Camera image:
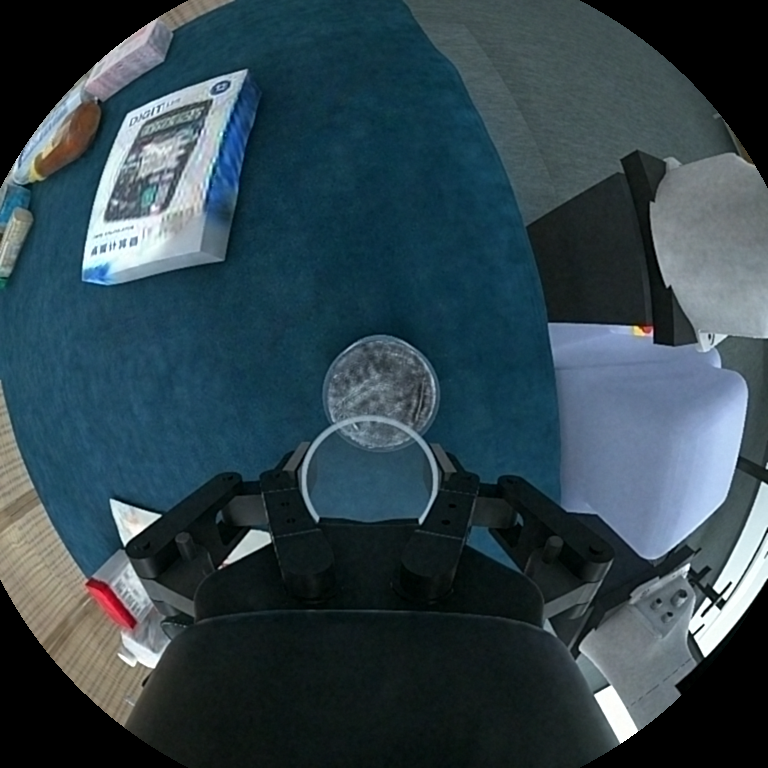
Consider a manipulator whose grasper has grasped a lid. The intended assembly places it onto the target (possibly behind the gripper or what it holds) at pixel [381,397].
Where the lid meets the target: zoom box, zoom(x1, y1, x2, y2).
zoom(250, 270, 620, 640)
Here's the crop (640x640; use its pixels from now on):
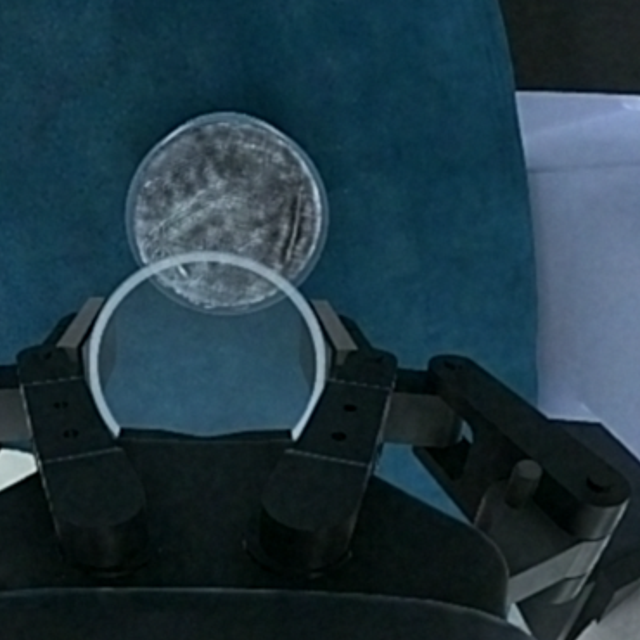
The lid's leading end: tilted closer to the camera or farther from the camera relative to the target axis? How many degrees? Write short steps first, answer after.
If it were straight, the lid would be seen about 30° from end-on
It's seen about 15° from end-on
Its back end leans 30 - 15 = 15° closer to the camera, so its leading end points farther from the camera
So: farther, 15°
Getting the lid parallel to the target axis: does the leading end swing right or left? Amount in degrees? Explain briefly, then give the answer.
Leading end at (207, 363)
10 mm back along its center line: (206, 374)
If it were straight, that would be at (206, 383)
The difference has a component of 0.5 px right
At about 4.17 px/mm, that's 0.5 / 4.17 = 0.1 mm
Its back end leans asin(0.1 / 10) = 1° that way, so its leading end points left
So: right, 1°
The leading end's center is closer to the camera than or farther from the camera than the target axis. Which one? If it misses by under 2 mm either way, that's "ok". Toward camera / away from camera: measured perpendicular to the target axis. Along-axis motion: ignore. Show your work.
Leading end at (207, 363), target at (227, 221)
Gap along the axis ≈ 22.3 mm
Pushed straight on, it lands at (209, 327)
Its miss has a component of 106.5 px farther from the camera
Scale that way ≈ 3.26 px/mm
Offset = 106.5 / 3.26 = 32.7 mm
So: farther
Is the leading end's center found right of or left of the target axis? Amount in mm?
left, 4.4 mm
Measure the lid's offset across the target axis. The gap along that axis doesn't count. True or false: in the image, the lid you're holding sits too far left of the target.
True
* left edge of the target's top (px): (124, 218)
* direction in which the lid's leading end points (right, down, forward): [-0.04, 0.06, 1.00]
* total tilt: 15°
